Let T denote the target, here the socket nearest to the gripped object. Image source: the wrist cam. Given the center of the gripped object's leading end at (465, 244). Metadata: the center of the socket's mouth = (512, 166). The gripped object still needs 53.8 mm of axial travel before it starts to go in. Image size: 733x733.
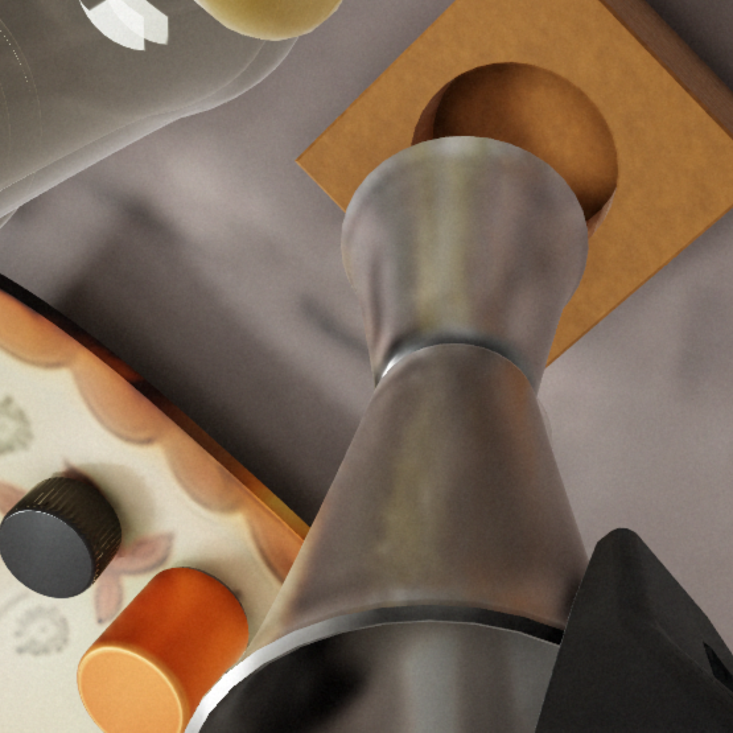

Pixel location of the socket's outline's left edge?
(409, 161)
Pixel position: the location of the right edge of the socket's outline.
(618, 170)
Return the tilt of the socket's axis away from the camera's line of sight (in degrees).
19
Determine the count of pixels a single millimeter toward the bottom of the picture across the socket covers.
4.7
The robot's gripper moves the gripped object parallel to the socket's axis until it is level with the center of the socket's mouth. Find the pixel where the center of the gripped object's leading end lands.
(525, 154)
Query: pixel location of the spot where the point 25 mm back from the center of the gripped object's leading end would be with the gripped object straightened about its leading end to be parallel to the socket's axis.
(423, 306)
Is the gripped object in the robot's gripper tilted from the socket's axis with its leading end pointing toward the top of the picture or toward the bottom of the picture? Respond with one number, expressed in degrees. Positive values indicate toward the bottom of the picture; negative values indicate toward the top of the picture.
-12
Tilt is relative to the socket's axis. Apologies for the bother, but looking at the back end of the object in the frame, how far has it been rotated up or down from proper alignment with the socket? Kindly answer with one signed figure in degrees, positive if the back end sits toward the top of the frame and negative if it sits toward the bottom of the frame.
-12°
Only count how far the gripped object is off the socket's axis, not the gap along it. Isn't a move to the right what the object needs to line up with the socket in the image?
No
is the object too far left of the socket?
no
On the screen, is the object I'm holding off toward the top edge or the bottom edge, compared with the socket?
top
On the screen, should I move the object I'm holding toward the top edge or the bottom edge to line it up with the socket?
bottom
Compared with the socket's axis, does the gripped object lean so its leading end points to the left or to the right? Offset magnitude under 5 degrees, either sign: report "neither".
Left
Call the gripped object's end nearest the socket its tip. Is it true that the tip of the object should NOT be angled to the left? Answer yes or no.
yes
